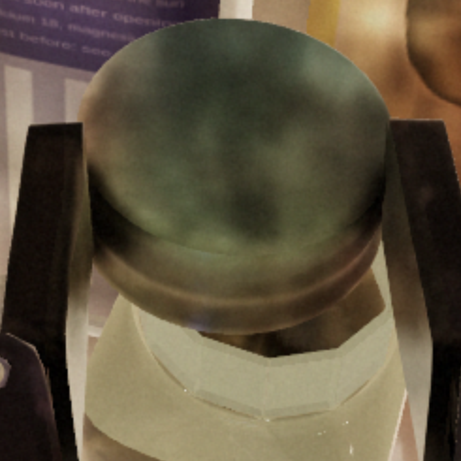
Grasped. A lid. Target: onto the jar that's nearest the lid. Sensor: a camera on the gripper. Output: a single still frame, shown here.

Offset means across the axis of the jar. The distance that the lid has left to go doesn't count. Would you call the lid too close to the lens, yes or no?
No

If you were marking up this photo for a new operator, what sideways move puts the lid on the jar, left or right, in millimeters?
Right, 7 mm

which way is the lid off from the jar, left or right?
left
